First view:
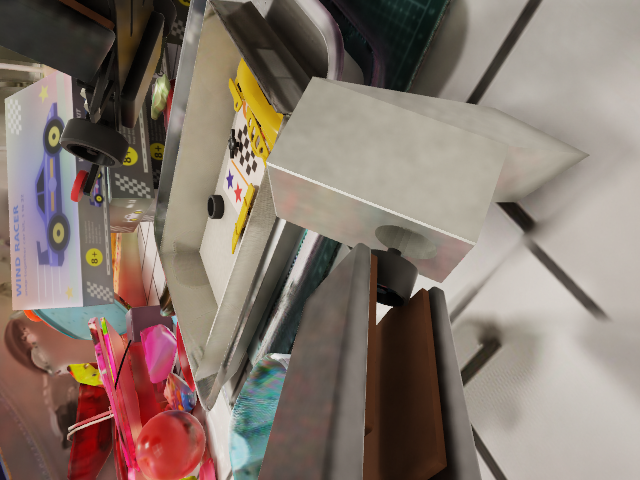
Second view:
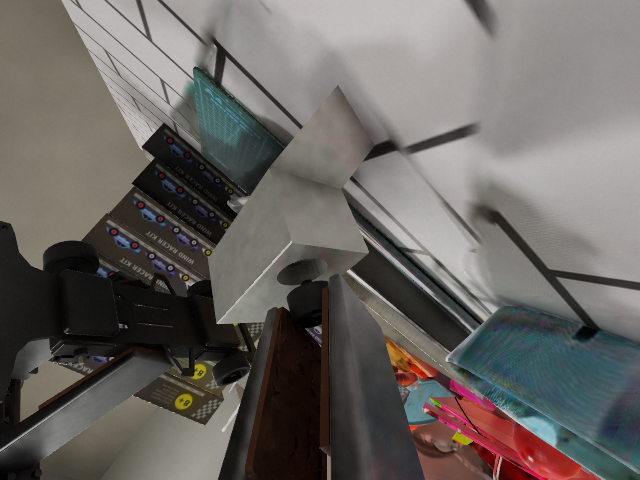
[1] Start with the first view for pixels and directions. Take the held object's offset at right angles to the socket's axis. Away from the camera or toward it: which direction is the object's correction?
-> Toward the camera.

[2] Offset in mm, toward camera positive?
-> -2.0 mm

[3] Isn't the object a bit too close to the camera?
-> No

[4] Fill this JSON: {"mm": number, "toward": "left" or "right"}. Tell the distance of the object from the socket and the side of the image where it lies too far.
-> {"mm": 1.8, "toward": "left"}
